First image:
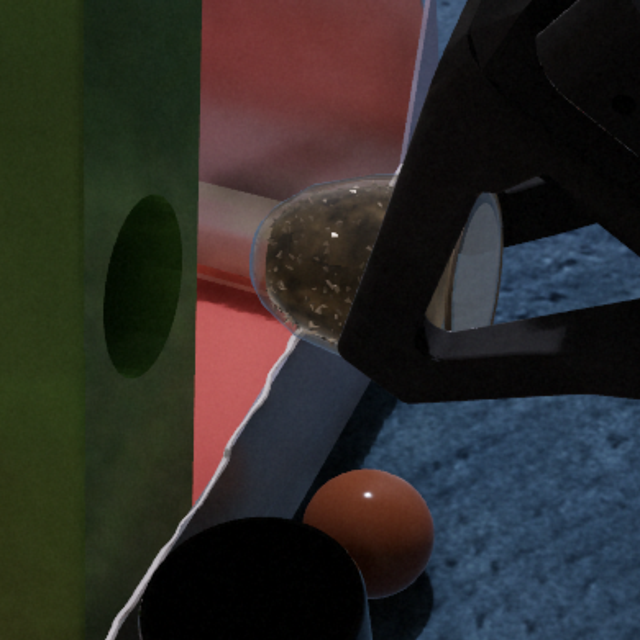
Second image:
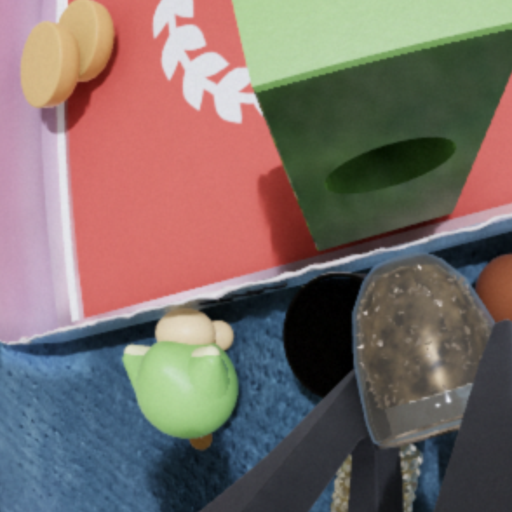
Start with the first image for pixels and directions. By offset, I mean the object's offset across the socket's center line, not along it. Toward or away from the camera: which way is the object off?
Toward the camera
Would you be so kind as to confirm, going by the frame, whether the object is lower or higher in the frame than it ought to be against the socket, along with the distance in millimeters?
Higher, 8 mm
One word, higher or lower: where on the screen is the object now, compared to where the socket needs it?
higher
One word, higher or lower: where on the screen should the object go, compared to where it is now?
lower
